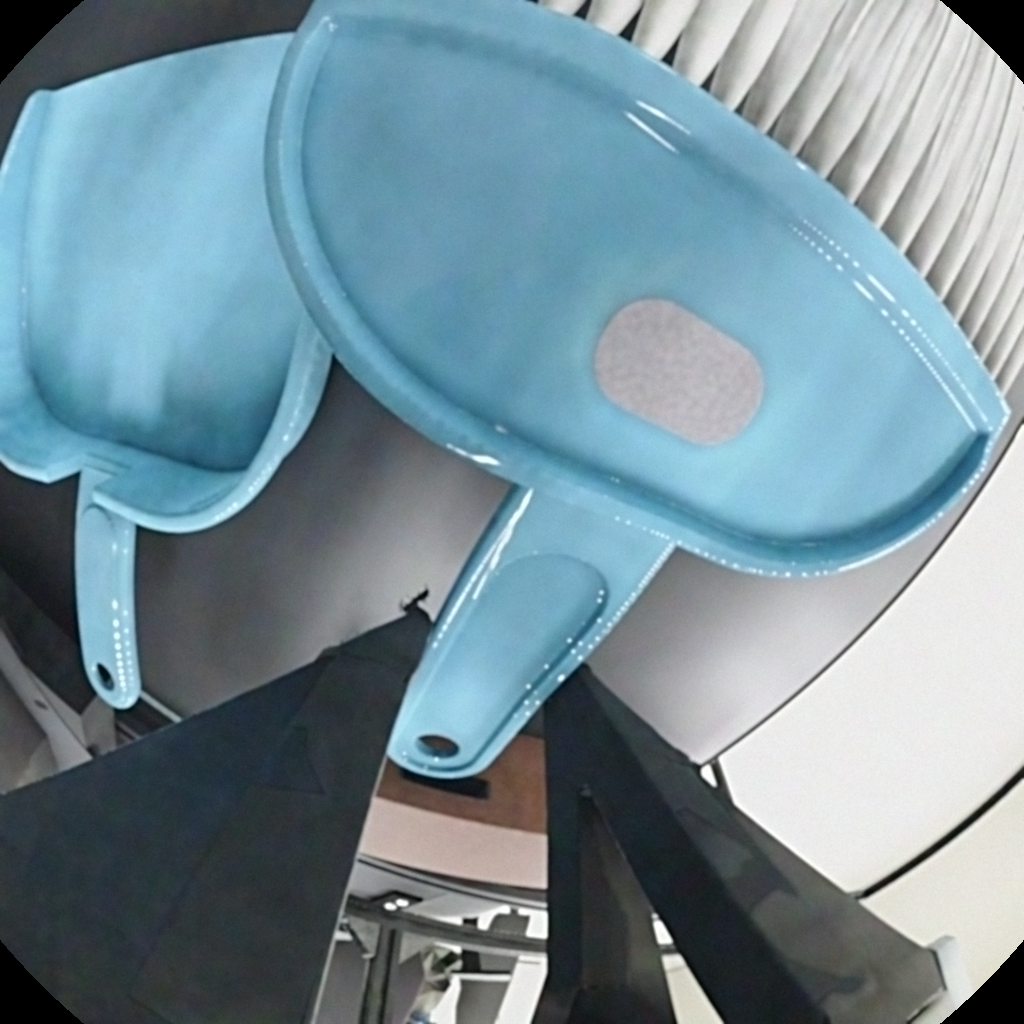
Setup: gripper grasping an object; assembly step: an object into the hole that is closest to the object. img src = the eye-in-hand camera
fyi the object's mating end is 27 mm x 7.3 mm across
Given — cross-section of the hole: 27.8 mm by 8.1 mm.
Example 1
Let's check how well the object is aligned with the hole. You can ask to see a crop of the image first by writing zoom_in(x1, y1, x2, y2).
zoom_in(200, 420, 700, 920)
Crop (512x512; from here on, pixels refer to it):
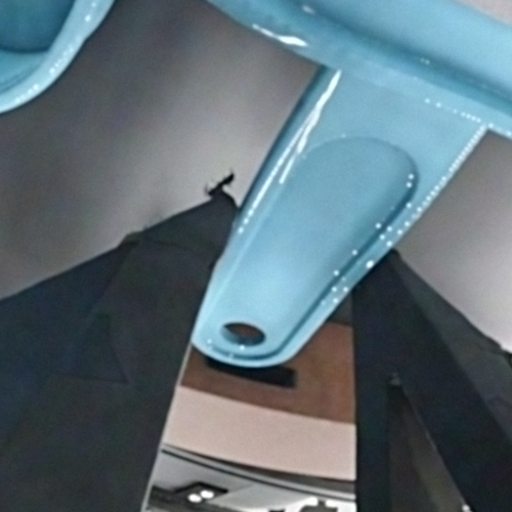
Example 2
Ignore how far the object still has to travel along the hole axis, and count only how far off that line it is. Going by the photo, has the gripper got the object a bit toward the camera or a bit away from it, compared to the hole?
A bit toward the camera, 14.8 mm.
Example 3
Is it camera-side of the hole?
Yes.
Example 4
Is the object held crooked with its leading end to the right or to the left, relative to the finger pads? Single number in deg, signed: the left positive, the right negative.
+1
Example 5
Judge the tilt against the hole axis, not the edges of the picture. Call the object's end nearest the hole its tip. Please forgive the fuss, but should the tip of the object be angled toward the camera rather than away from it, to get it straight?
Yes
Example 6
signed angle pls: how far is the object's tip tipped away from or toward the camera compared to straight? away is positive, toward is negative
+4°
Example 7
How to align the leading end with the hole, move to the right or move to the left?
Right
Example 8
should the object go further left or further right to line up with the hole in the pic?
further right
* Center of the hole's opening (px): (251, 369)
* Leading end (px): (225, 351)
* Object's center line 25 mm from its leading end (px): (260, 306)
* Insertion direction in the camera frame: [-0.37, 0.84, 0.39]
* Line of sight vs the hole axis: 33°
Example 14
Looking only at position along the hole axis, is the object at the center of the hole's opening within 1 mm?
No
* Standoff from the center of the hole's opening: 24.3 mm
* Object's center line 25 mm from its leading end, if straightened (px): (253, 295)
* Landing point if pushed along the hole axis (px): (205, 390)
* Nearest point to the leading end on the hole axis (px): (276, 329)
